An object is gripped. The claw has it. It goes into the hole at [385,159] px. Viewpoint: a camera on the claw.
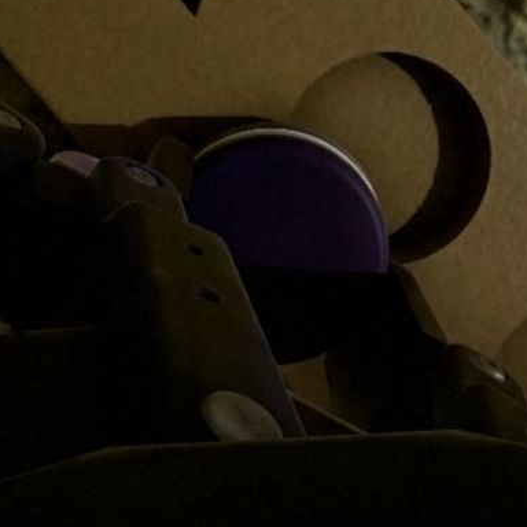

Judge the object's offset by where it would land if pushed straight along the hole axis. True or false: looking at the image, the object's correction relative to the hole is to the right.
True
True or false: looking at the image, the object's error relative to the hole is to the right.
False
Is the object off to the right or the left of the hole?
It's off to the left.
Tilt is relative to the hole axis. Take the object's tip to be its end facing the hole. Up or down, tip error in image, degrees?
Up 5°
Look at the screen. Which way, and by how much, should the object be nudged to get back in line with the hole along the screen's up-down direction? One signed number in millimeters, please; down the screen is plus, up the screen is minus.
-11.8 mm
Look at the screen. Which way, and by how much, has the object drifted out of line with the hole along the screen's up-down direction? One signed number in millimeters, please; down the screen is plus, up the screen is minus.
+11.8 mm
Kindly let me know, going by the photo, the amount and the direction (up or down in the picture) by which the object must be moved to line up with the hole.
Up, 11.8 mm
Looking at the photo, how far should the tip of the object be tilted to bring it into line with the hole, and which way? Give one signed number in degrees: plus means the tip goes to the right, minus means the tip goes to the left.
-4°
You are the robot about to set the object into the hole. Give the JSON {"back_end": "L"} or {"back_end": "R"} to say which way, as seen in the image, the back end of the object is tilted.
{"back_end": "L"}
